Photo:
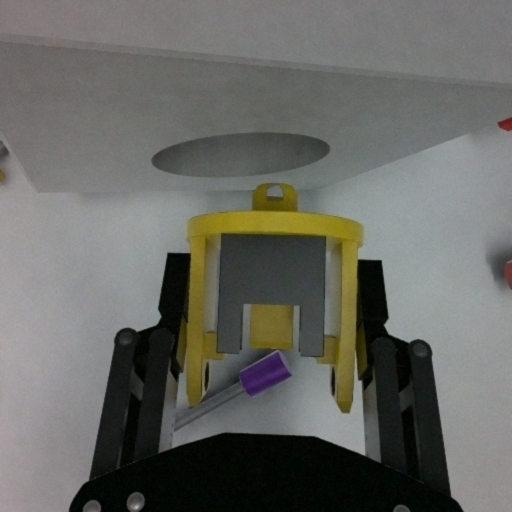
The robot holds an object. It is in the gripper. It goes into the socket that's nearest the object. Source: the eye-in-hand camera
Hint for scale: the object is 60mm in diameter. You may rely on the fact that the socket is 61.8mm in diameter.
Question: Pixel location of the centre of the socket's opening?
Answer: [241, 159]
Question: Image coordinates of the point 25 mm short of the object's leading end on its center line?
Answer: [273, 259]
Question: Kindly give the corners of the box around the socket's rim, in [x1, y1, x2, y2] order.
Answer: [151, 132, 330, 177]
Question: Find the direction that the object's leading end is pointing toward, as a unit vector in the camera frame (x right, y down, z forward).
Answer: [0.03, -1.00, 0.09]
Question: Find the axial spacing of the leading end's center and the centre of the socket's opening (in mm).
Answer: 11.0
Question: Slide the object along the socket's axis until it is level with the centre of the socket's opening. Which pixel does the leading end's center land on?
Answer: [273, 155]
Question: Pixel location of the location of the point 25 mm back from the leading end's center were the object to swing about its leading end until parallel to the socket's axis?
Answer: [281, 259]
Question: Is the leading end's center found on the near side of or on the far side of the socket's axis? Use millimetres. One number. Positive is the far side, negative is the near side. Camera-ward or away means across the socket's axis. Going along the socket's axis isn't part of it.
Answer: -1.9
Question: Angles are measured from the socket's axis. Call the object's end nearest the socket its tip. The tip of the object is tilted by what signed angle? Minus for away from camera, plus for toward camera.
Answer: -4°
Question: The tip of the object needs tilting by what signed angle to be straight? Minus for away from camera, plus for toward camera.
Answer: +4°
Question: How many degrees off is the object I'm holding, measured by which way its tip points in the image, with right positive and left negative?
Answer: 6°
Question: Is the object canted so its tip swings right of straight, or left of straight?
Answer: Right
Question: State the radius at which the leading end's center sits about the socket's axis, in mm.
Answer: 11.2
